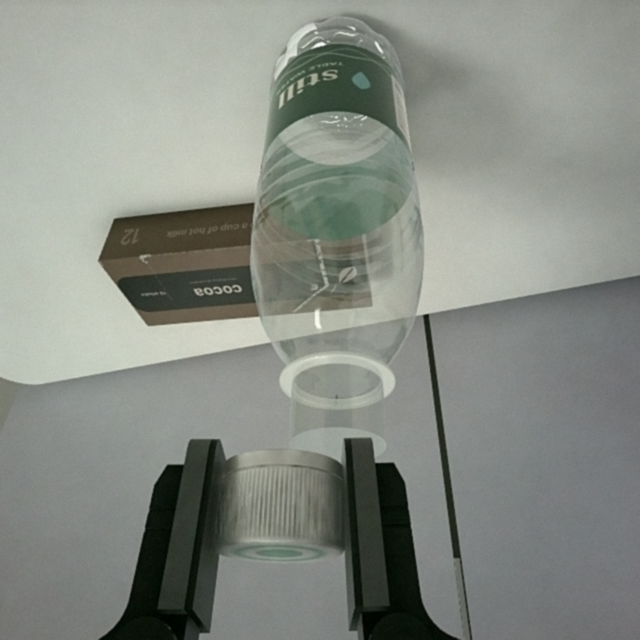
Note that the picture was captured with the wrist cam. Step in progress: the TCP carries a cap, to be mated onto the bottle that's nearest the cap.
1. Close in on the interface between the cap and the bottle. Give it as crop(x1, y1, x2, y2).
crop(110, 310, 440, 640)
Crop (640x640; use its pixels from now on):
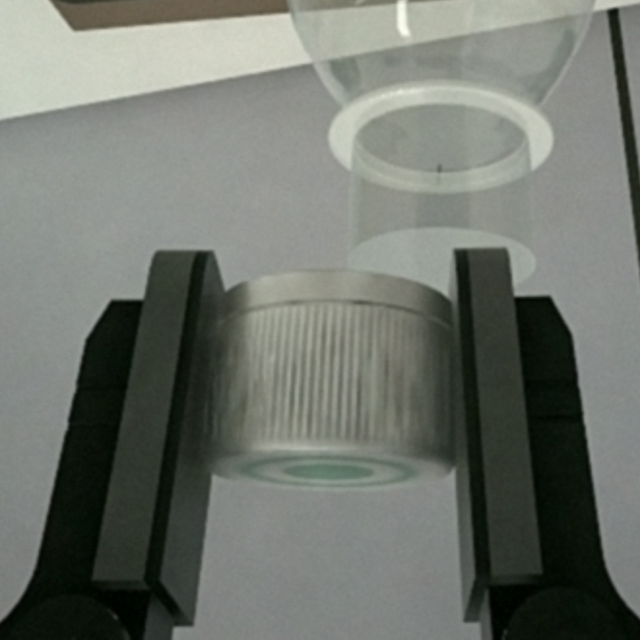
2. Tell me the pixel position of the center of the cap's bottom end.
[336, 307]
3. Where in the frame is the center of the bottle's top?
[441, 266]
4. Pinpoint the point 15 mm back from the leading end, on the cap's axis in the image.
[330, 431]
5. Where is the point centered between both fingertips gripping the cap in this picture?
[333, 327]
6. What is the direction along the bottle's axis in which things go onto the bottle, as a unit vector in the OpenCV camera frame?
[0.01, -0.82, 0.58]
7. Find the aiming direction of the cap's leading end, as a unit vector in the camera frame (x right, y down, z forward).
[0.01, -0.83, 0.55]
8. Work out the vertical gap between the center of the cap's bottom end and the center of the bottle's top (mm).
6 mm
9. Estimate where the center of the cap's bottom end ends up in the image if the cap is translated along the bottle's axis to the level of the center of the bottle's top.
[339, 261]
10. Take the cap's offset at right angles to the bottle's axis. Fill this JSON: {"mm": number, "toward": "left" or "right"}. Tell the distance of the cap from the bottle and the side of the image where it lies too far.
{"mm": 14, "toward": "left"}
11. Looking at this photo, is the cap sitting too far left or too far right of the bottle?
It's sitting too far left.
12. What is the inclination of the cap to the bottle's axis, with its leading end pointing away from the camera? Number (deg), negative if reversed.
-2
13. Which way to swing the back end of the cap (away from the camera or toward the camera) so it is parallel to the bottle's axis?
Toward
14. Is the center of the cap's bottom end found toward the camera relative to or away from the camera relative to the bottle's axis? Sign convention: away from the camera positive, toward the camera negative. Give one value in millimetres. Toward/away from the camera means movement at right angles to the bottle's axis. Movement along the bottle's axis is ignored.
-1
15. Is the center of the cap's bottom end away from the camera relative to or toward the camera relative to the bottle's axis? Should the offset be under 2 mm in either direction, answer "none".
none
